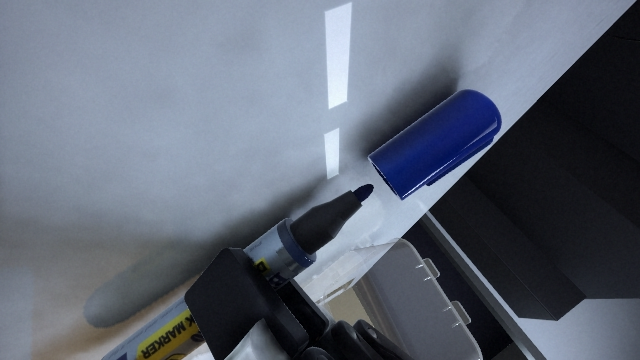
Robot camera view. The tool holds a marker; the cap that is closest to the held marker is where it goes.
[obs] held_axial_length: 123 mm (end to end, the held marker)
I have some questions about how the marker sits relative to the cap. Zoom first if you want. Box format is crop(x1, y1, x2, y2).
crop(310, 140, 420, 250)
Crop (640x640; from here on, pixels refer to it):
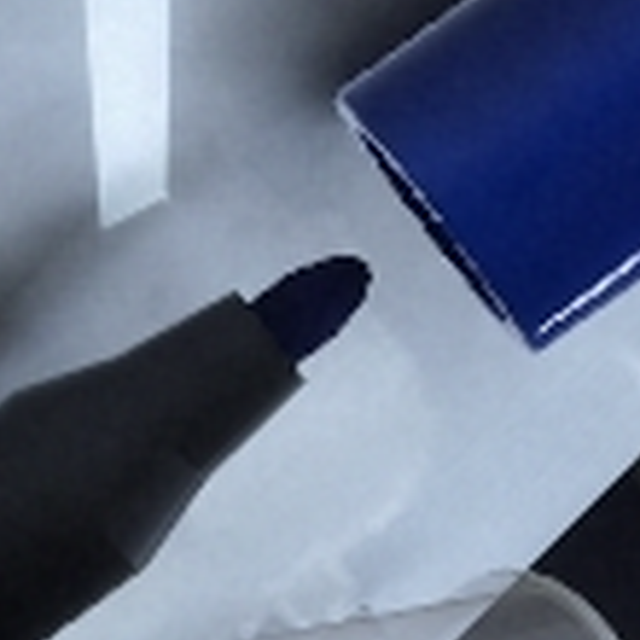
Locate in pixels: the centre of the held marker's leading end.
[368, 262]
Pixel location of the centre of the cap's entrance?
[430, 224]
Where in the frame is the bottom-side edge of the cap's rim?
[507, 325]
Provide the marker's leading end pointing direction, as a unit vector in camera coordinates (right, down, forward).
[0.79, -0.61, -0.08]
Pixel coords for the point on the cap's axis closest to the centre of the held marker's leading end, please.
[371, 266]
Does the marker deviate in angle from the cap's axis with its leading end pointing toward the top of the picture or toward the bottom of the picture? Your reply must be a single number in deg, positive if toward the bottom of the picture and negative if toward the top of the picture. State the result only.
-1
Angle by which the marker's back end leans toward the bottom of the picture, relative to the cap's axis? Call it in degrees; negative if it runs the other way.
1
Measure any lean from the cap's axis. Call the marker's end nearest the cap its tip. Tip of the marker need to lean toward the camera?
Yes
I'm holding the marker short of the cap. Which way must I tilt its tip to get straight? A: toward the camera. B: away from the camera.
A
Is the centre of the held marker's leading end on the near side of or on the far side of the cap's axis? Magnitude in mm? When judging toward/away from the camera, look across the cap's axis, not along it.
Hard to tell from this view: somewhere between 15 mm to the near side and 7 mm to the far side. I'd look again from closer, or from another side.
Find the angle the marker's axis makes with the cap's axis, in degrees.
5
